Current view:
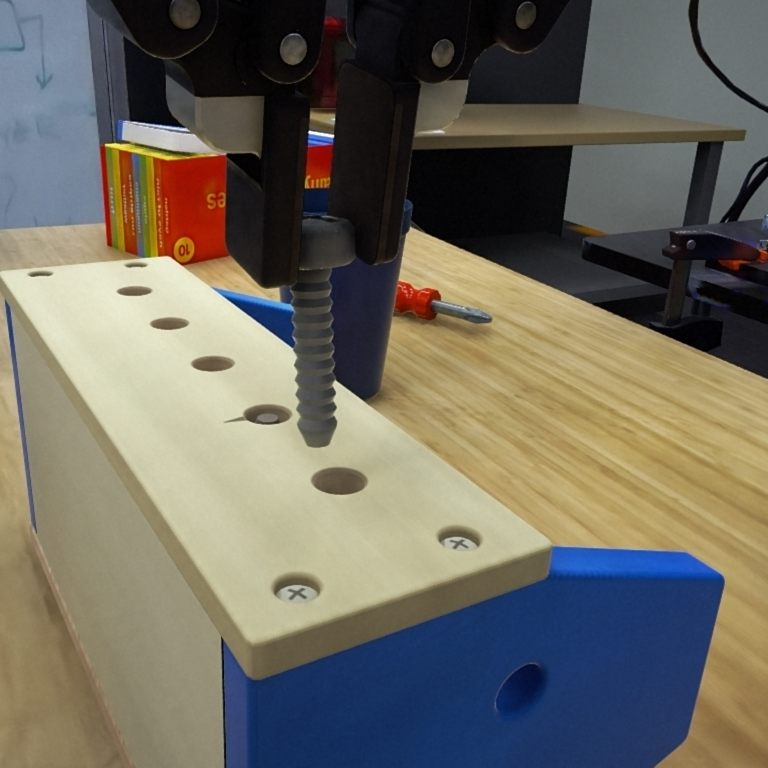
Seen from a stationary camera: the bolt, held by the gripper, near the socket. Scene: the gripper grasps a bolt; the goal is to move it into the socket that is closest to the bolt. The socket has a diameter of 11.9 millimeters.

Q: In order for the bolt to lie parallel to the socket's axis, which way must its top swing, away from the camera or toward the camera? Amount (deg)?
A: Toward, 6.2 degrees

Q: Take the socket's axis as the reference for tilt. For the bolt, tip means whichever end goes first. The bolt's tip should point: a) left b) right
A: a

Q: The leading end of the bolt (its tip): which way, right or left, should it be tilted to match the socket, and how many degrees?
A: Left, 3.9°

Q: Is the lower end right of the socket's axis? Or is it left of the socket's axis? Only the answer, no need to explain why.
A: Left

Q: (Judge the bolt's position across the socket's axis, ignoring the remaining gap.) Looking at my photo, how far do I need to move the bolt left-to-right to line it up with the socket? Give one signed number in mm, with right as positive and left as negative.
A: +5.1 mm

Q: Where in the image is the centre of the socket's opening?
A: (339, 480)

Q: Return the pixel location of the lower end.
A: (318, 443)

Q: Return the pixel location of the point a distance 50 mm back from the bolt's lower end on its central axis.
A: (307, 220)

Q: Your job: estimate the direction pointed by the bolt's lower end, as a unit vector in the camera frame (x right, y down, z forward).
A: [0.02, 0.96, 0.29]

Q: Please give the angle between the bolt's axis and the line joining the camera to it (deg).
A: 69.5 degrees

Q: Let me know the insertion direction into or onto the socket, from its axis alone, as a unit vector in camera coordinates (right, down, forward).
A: [-0.05, 0.92, 0.39]

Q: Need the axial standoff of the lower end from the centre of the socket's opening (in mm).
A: 9.8 mm

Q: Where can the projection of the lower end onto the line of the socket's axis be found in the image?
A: (340, 442)

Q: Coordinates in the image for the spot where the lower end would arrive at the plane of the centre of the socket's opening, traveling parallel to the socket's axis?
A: (317, 481)

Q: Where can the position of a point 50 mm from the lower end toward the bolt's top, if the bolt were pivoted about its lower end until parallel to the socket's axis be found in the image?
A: (323, 224)
